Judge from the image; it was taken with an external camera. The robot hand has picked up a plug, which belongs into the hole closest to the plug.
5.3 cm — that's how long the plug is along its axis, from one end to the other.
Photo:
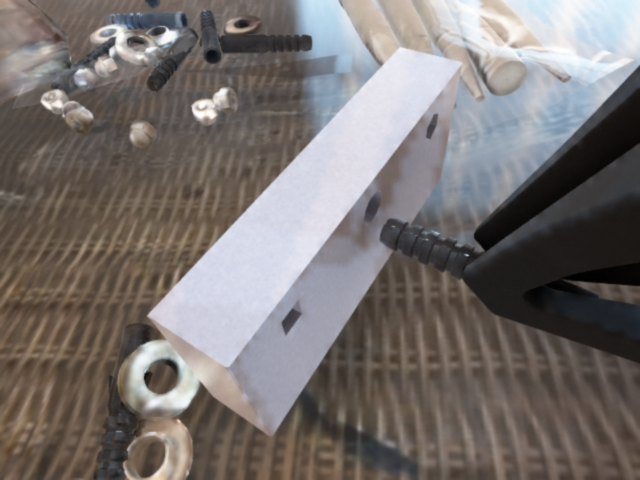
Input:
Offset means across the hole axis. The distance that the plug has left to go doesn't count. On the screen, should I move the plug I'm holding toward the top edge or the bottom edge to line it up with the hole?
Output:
top
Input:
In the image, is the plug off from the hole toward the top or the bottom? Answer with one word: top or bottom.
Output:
bottom
